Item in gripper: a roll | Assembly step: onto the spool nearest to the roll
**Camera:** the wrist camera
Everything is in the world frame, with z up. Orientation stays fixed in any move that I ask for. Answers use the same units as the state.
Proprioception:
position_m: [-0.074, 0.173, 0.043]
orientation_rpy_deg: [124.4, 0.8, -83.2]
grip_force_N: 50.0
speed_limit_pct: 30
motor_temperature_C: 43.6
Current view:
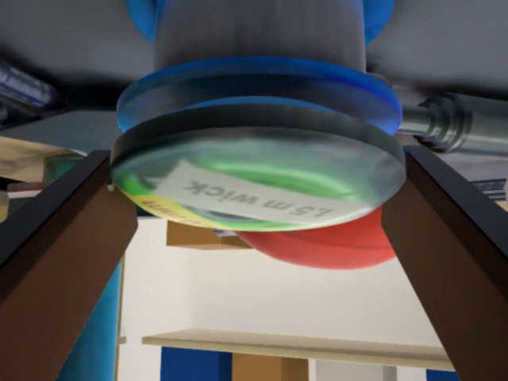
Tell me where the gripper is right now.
[-0.074, 0.173, 0.043]

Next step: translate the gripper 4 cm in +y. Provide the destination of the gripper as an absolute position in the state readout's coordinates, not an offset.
[-0.074, 0.213, 0.043]

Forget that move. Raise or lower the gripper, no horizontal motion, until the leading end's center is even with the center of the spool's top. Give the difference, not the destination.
[0.000, 0.000, -0.006]
